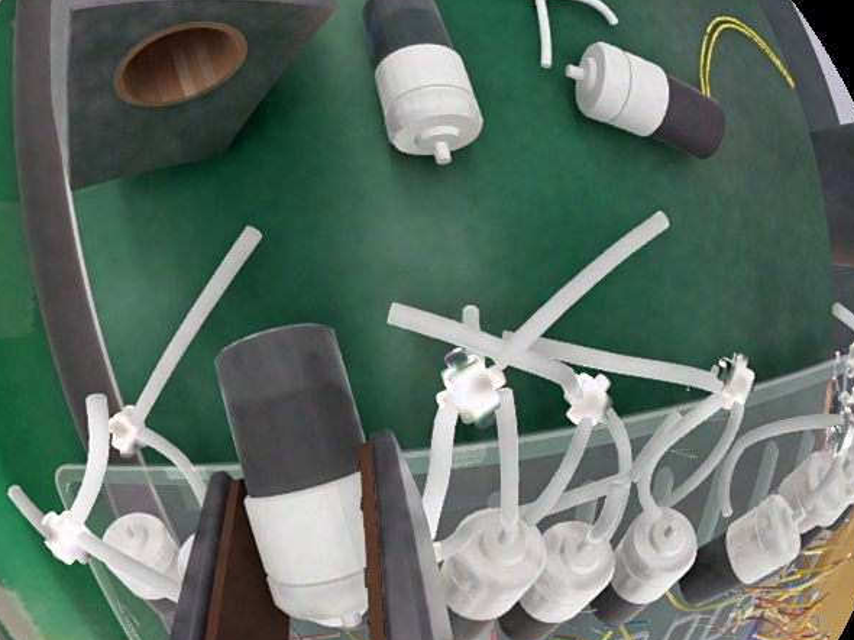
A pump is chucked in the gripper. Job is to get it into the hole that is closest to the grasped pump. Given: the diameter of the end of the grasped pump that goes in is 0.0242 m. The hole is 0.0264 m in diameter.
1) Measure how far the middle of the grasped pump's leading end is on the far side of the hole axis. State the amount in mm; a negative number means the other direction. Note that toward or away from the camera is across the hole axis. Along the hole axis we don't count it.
+2

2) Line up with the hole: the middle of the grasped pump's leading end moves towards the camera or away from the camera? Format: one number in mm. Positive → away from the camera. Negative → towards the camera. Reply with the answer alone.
-2
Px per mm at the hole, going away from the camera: 2.4
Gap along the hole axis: 63 mm
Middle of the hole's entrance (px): [181, 67]
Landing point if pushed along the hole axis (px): [179, 74]
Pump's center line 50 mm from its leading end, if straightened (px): [351, 538]
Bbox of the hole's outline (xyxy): [121, 27, 239, 101]
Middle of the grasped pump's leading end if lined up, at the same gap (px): [275, 336]
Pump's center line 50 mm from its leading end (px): [338, 577]
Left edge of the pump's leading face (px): [219, 351]

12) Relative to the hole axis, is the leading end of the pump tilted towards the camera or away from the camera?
Away

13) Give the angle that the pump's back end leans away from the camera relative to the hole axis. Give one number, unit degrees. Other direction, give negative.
-18

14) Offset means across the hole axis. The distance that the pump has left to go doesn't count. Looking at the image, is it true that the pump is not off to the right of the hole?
Yes

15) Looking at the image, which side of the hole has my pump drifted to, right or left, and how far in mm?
Left, 1 mm
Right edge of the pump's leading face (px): [324, 322]
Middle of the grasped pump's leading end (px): [271, 337]
